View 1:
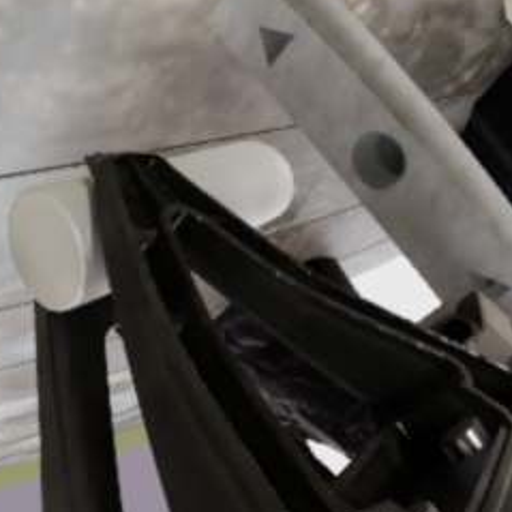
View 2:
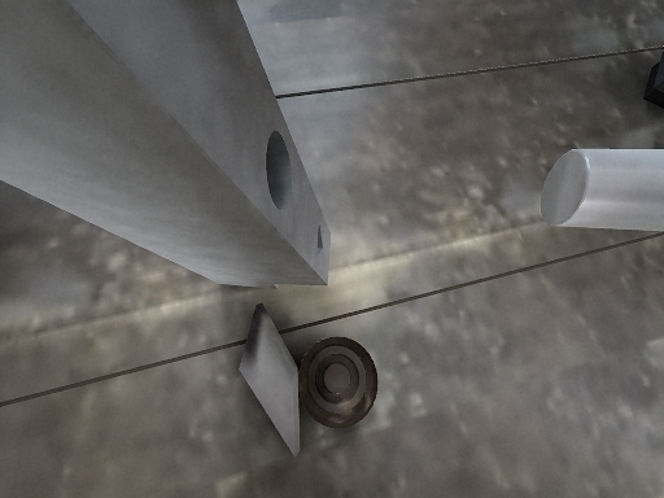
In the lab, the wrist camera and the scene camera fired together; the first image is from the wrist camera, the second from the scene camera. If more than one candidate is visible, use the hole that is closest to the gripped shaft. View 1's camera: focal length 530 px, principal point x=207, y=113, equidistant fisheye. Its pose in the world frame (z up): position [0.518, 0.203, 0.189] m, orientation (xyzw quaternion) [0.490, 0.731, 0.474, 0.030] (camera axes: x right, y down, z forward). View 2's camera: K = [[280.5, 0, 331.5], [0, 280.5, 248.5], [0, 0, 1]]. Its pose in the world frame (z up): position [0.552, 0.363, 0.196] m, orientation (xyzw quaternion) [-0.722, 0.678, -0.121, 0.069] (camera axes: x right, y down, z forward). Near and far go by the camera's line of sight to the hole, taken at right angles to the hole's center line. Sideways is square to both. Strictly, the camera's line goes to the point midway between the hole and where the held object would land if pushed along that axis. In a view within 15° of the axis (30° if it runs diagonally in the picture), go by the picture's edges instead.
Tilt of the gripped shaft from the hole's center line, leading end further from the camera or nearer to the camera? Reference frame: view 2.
further

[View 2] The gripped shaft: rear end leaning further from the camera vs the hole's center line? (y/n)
no

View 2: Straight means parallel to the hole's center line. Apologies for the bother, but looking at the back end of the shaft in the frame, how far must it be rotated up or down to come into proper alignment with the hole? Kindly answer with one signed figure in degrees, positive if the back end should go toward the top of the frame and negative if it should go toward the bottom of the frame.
+4°

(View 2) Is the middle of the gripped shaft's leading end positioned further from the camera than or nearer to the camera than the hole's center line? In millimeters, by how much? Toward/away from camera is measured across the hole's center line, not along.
4.6 mm further

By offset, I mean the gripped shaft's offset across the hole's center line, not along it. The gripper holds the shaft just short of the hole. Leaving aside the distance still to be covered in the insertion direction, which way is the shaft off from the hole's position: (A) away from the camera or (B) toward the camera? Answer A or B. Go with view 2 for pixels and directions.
A
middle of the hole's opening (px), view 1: x=377, y=160
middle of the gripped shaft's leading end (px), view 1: x=257, y=180
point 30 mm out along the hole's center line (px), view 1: x=343, y=175
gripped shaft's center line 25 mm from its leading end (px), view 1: x=201, y=198
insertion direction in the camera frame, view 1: [0.64, -0.09, 0.76]
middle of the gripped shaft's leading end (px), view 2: x=560, y=189
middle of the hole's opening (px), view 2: x=280, y=173
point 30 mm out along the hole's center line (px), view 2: x=391, y=170
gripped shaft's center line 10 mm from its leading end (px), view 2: x=605, y=191
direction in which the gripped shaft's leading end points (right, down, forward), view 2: [-0.97, -0.10, 0.21]
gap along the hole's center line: 73.4 mm
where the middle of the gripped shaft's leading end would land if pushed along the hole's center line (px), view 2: x=286, y=193
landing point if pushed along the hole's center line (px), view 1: x=370, y=141
